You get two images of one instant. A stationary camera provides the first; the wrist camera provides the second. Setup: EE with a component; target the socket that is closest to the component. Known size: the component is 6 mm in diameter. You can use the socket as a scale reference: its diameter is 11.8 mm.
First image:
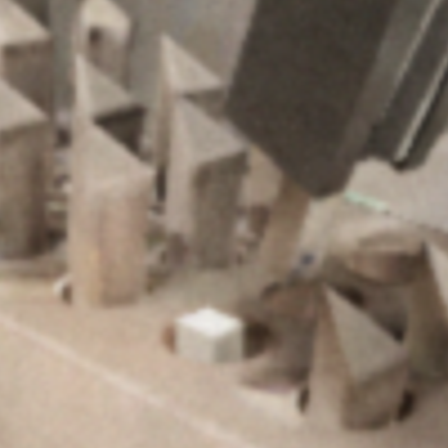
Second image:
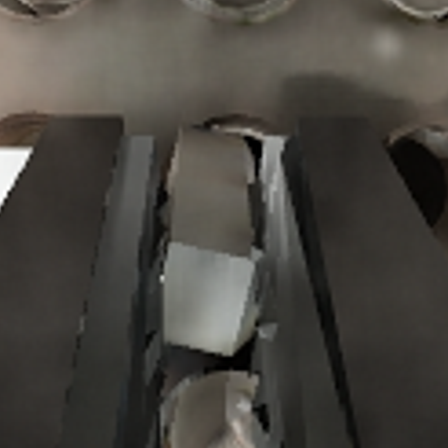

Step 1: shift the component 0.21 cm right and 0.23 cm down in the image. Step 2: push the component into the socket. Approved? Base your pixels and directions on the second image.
Not yet. Swing the component's tail end 17° up in the image, pivoting on its leading end. Then make that move, and guide it straight in.
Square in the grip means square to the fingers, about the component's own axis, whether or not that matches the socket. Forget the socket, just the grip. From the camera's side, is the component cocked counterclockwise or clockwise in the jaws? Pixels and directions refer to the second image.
clockwise
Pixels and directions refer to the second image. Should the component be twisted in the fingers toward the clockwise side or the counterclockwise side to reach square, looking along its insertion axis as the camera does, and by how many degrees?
the counterclockwise side, 13 degrees
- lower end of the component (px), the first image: [289, 270]
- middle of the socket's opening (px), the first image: [312, 297]
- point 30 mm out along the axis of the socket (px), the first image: [324, 55]
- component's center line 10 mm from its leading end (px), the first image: [311, 203]
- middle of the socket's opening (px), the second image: [235, 194]
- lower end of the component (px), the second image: [209, 166]
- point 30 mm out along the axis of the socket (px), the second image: [237, 203]
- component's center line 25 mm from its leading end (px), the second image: [209, 290]
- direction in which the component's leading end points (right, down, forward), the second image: [-0.02, -0.27, 0.96]
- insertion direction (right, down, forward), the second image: [0.00, 0.03, 1.00]
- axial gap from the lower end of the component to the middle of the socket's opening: 0.36 cm
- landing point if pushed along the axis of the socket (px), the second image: [210, 166]
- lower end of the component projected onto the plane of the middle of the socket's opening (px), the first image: [288, 297]
